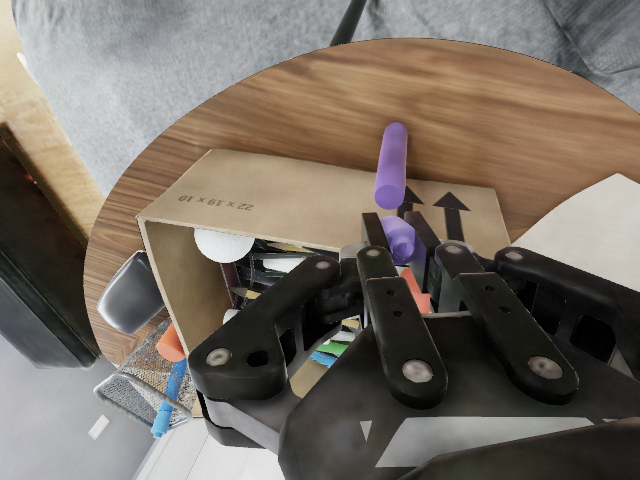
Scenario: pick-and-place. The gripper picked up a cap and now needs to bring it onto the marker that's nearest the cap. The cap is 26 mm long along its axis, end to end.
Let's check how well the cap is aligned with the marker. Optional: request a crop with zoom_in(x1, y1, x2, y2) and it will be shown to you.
zoom_in(310, 160, 470, 320)
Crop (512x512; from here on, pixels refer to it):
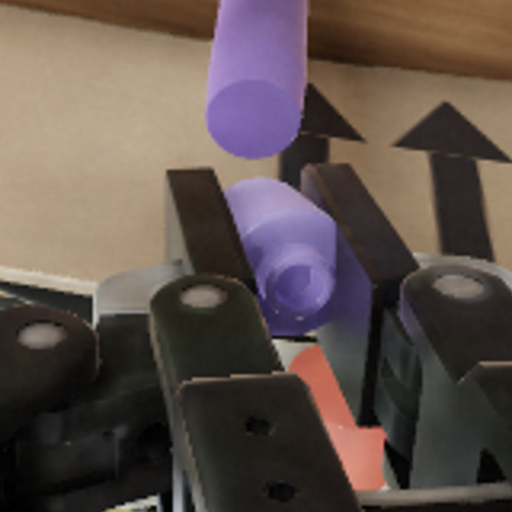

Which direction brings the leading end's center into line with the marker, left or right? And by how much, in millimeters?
Left, 2.9 mm

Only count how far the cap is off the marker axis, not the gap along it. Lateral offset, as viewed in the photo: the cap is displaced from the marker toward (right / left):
Right

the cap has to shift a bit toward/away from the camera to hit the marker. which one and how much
toward, 2.5 mm

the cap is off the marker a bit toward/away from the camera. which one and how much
away, 2.5 mm

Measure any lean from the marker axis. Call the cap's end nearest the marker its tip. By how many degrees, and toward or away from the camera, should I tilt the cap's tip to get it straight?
19 degrees, toward the camera.

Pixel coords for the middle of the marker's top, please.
(252, 120)

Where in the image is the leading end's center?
(257, 227)

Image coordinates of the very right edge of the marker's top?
(300, 125)

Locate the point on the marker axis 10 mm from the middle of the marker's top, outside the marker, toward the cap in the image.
(247, 152)

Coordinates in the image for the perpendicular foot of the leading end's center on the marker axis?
(239, 211)

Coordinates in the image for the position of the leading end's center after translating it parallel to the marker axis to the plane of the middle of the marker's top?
(268, 135)

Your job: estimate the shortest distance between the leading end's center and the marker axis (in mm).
3.9 mm
